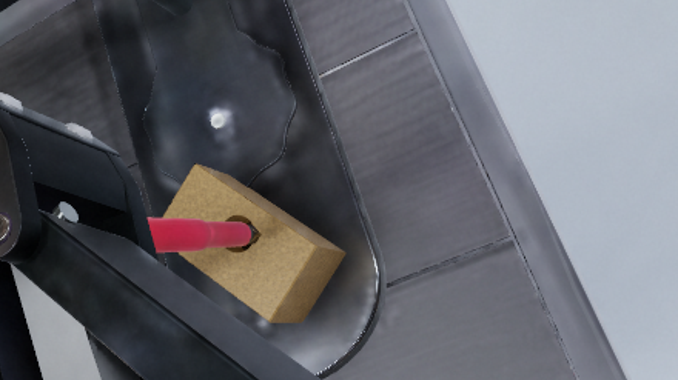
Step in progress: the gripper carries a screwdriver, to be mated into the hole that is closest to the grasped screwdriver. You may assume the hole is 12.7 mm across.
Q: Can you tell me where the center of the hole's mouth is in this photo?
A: (237, 233)

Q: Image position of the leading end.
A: (259, 234)

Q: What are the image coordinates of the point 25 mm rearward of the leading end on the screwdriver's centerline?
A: (228, 235)

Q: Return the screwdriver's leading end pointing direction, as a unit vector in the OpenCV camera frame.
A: [0.44, 0.08, 0.89]

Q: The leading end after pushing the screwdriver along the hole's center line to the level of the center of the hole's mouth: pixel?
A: (260, 234)

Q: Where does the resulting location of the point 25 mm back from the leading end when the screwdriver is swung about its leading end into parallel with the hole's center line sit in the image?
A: (228, 227)

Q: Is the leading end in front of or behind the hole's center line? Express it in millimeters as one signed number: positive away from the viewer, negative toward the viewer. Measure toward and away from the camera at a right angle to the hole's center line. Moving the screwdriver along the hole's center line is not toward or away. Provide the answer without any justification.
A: -8

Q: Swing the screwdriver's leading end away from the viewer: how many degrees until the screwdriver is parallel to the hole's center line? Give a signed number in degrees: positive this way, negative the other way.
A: -1
